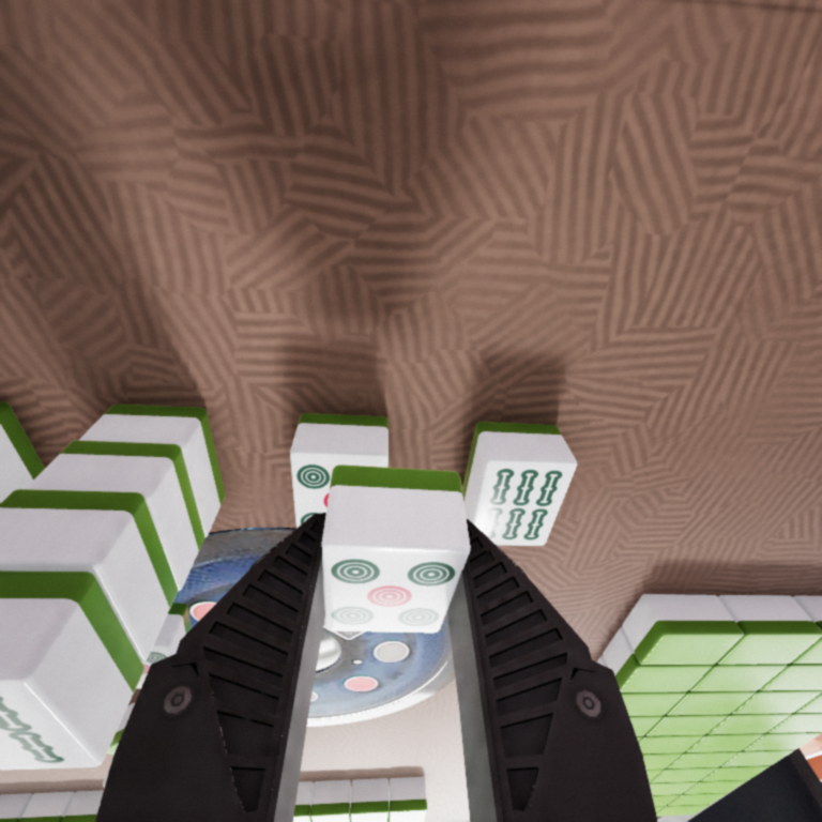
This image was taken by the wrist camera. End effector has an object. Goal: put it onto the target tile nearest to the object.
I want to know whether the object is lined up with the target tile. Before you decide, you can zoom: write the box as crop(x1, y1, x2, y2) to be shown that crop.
crop(180, 270, 620, 710)
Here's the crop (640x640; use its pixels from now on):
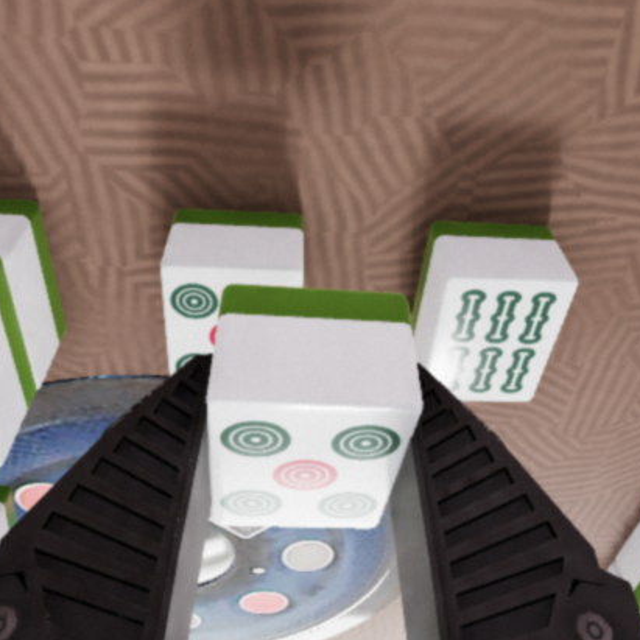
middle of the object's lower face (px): (306, 361)
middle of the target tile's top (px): (232, 337)
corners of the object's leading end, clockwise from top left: (222, 279), (409, 290), (370, 424), (223, 418)
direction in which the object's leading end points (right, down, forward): [-0.03, -0.66, 0.76]
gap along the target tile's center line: 26.4 mm
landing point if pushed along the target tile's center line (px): (305, 281)
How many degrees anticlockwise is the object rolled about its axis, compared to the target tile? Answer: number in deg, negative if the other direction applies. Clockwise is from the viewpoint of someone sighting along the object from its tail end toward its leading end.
-1
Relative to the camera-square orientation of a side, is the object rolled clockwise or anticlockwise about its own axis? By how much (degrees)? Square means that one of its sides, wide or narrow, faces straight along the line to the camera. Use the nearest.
clockwise, 4°
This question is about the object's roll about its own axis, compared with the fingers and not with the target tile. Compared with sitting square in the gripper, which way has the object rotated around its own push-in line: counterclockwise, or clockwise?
It has rotated clockwise, by 2 degrees.
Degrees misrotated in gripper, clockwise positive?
+2°
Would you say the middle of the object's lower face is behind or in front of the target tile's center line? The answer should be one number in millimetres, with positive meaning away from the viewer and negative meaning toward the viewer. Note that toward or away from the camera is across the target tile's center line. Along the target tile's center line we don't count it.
-21.2
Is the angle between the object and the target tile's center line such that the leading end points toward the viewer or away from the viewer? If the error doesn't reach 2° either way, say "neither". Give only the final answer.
toward
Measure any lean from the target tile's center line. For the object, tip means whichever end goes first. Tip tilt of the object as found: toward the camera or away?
As found, the tip is tilted 7° toward the camera.
